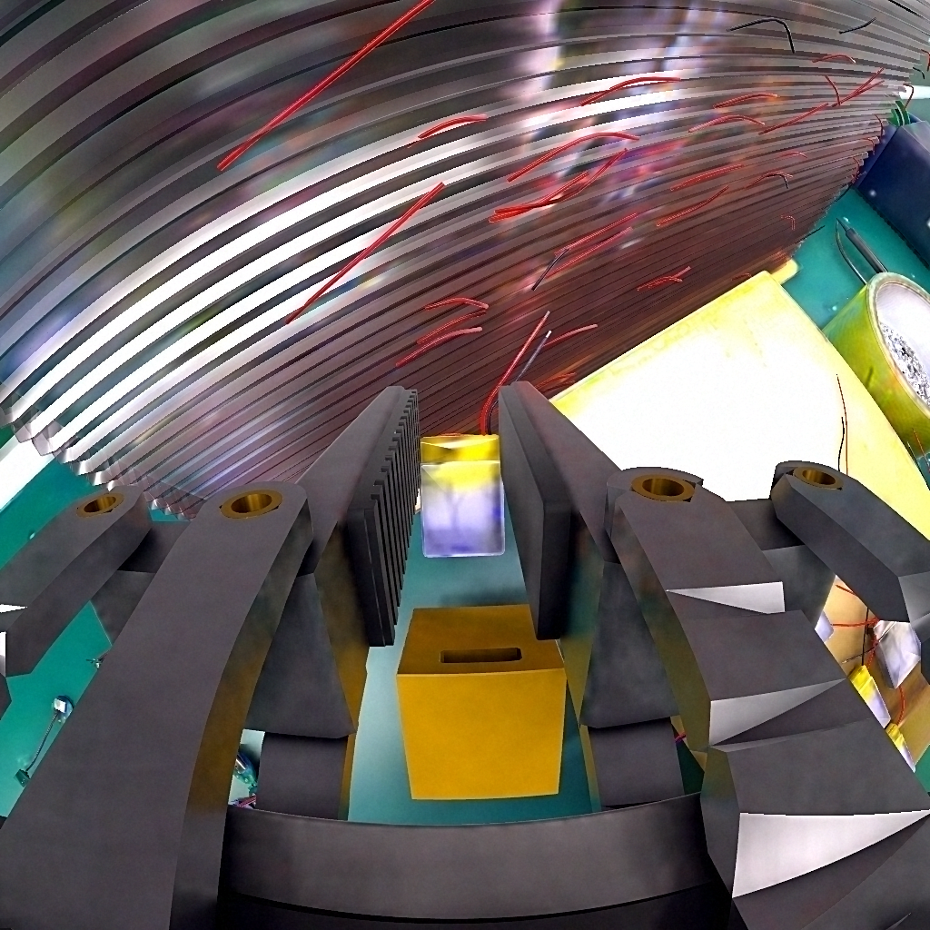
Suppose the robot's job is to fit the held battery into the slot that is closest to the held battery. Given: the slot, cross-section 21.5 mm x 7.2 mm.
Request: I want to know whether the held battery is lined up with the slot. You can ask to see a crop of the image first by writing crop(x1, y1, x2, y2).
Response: crop(220, 230, 730, 740)
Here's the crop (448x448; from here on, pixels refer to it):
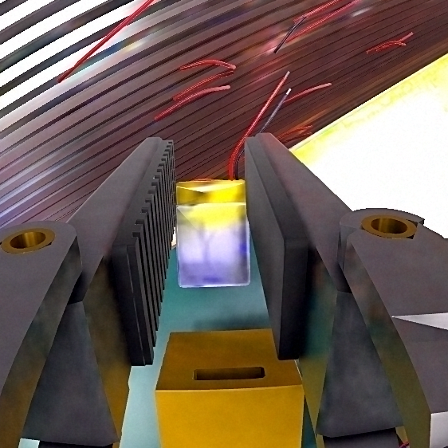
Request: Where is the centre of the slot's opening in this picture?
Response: (228, 373)
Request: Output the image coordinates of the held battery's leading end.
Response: (214, 284)
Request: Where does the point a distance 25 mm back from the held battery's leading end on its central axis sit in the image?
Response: (210, 195)
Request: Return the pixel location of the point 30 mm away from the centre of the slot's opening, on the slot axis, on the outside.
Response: (225, 279)
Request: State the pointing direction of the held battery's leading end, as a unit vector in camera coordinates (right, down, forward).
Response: [0.04, 0.99, 0.11]
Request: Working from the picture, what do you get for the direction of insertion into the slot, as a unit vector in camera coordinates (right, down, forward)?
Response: [0.04, 0.99, 0.12]
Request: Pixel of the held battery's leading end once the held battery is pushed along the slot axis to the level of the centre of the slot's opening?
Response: (218, 371)
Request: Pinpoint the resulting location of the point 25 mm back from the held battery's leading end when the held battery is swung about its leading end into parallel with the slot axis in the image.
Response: (210, 196)
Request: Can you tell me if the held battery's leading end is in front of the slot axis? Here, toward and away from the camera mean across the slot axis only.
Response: No
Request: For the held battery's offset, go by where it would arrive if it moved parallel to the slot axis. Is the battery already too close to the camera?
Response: No
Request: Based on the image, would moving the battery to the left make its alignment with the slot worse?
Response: Yes
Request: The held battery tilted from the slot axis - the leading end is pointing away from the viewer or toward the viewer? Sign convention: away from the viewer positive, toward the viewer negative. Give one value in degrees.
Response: 0
